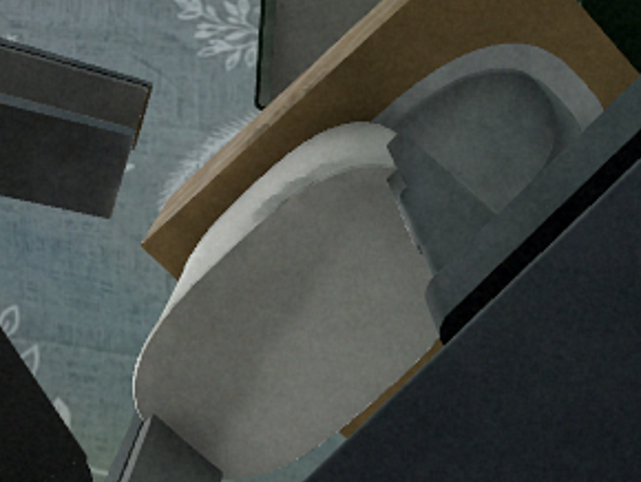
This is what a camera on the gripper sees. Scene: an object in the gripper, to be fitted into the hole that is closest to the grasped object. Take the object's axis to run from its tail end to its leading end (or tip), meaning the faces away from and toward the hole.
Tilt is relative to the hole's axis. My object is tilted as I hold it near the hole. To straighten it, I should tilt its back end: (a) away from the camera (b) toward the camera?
a

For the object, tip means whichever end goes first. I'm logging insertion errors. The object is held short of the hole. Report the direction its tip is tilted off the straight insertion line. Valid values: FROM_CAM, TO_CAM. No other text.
FROM_CAM

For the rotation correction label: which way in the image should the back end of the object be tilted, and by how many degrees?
Left, 2°

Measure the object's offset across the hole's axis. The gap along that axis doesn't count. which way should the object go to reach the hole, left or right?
right

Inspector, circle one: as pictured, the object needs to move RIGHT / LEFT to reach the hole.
Right

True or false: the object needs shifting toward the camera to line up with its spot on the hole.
True
